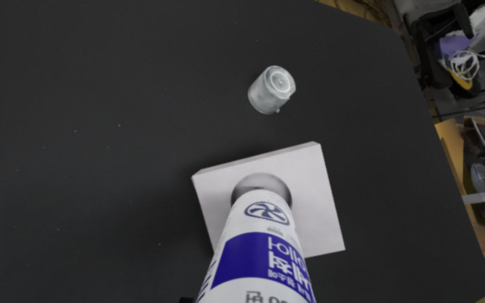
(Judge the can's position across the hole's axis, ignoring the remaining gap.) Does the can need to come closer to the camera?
Yes.
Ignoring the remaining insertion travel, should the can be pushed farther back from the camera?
No.
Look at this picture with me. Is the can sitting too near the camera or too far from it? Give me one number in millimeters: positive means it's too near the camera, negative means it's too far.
-14.2 mm
